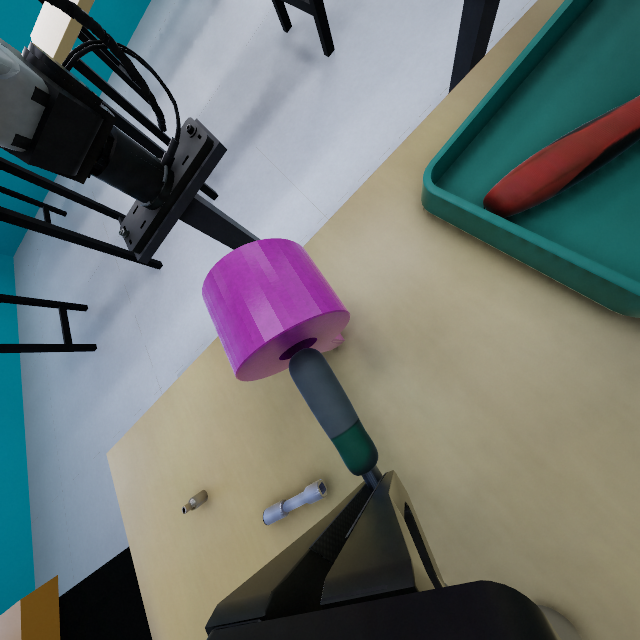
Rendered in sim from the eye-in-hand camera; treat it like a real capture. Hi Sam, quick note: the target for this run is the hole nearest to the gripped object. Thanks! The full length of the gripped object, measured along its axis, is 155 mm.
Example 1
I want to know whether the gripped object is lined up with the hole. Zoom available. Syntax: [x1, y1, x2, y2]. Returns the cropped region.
[210, 290, 420, 500]
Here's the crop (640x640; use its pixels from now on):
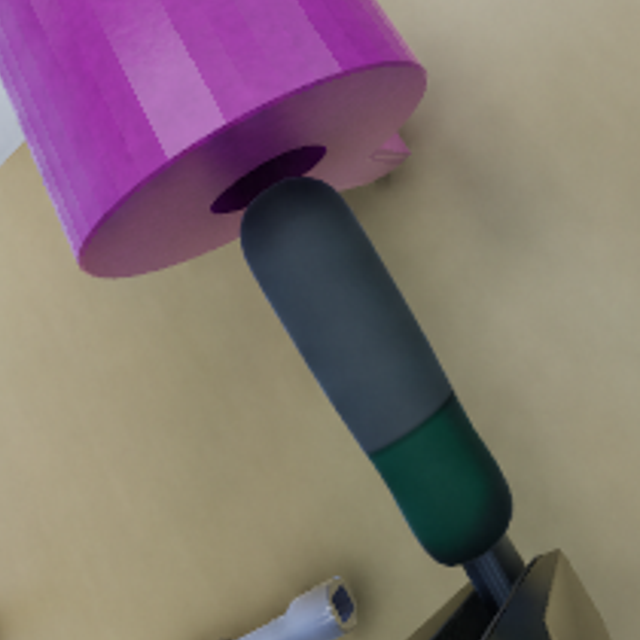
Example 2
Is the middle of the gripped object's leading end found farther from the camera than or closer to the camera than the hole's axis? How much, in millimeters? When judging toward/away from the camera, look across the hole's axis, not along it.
Can't tell exactly from this view: somewhere between 4.0 mm closer and 7.0 mm farther. I'd look again from closer, or from another side.
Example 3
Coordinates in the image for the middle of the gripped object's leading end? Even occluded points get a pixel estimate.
[272, 188]
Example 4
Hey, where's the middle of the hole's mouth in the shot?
[270, 180]
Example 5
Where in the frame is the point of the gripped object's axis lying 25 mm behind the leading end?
[338, 301]
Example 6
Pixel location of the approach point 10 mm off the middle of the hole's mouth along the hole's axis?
[295, 224]
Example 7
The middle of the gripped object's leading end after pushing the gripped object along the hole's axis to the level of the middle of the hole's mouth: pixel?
[269, 182]
